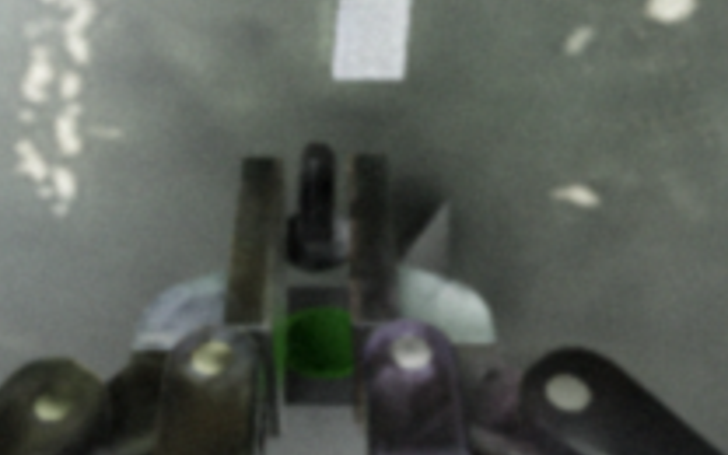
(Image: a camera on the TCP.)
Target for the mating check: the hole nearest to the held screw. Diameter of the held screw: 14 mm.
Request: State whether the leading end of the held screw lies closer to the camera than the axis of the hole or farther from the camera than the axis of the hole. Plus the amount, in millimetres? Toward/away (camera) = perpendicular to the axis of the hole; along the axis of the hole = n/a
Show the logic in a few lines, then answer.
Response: Leading end at x=314, y=257, hole at x=324, y=341
Gap along the axis ≈ 15.4 mm
Pushed straight in, it lands at x=315, y=332
Its miss has a component of 8.9 px farther from the camera
Scale that way ≈ 4.02 px/mm
Offset = 8.9 / 4.02 = 2.2 mm
Final answer: farther, 2.2 mm
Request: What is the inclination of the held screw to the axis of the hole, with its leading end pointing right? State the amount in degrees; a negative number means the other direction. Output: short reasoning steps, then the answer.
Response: Leading end at x=314, y=257
20 mm back along its center line: x=316, y=159
If it were straight, that would be at x=314, y=154
The difference has a component of 2.7 px right
At about 6.11 px/mm, that's 2.7 / 6.11 = 0.4 mm
Its rear end leans asin(0.4 / 20) = 1° that way, so its leading end points left
Final answer: -1
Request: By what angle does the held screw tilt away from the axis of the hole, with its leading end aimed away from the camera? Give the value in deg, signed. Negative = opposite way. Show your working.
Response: If it were straight, the held screw would be seen about 54° from end-on
It's seen about 50° from end-on
Its rear end leans 54 - 50 = 4° closer to the camera, so its leading end points farther from the camera
Final answer: 4
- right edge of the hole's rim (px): x=367, y=341
